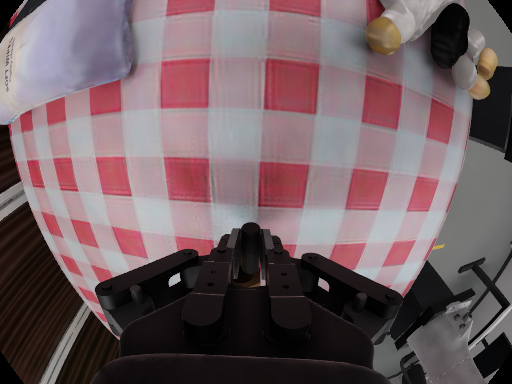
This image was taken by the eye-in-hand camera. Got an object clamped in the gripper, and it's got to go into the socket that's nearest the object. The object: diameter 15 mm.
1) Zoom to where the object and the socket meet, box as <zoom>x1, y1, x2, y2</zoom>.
<zoom>190, 210, 300, 320</zoom>
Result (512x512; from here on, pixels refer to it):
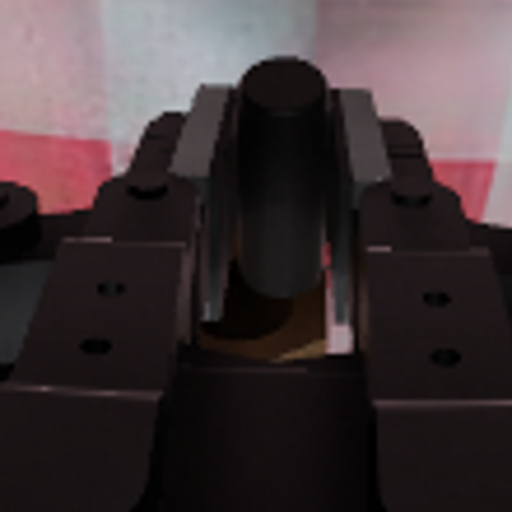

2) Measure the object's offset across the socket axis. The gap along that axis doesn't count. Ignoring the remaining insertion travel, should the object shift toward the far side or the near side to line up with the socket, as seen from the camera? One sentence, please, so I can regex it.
It should shift toward the near side.

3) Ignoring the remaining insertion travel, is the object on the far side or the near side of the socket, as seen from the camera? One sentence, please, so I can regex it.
It is on the far side.
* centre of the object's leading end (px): (282, 265)
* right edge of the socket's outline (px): (297, 297)
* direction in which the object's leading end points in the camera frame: [-0.02, 0.87, 0.50]
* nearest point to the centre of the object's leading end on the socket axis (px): (238, 277)
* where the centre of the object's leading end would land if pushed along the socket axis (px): (282, 285)
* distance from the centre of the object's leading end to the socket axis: 8.2 mm
